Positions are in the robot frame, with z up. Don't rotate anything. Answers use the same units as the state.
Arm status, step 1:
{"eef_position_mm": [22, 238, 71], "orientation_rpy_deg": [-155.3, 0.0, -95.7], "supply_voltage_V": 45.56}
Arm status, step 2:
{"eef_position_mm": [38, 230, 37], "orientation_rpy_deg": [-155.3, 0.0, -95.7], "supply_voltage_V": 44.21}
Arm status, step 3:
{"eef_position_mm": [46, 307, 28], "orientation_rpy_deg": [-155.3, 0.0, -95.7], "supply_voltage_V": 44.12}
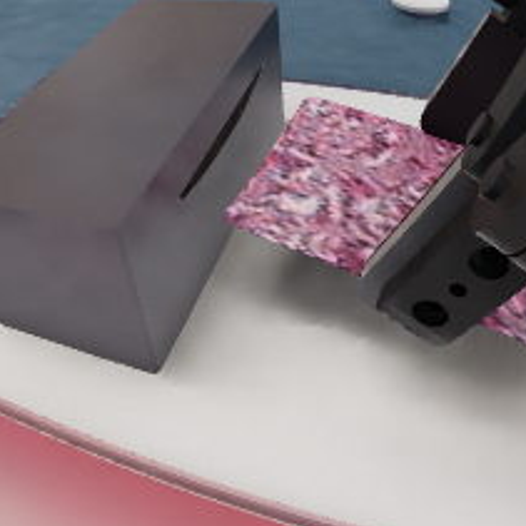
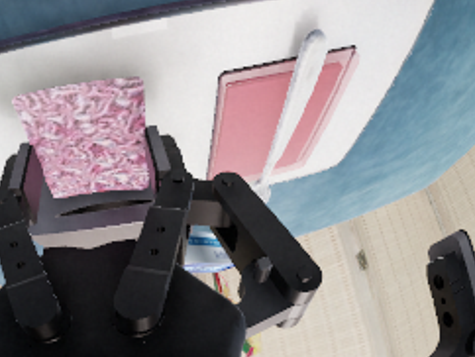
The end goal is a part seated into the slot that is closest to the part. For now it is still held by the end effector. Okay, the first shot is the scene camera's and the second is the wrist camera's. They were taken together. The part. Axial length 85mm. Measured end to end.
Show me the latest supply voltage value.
44.12 V
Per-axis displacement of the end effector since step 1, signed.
[24, 69, -43]
